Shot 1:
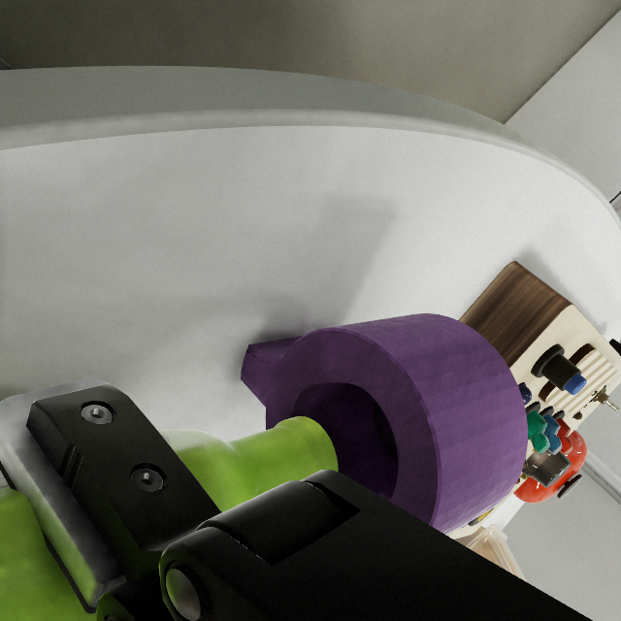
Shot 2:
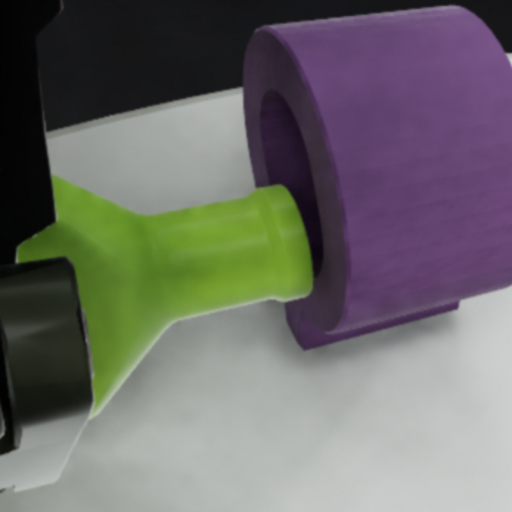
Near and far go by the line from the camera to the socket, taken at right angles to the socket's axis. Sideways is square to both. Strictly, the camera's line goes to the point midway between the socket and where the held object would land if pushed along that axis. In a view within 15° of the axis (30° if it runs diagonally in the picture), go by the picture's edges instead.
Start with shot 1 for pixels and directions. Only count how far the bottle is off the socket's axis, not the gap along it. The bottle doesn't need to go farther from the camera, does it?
No, it doesn't.

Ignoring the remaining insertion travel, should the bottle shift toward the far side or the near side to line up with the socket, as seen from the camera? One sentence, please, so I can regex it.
It should shift toward the near side.

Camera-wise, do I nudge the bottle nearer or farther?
nearer
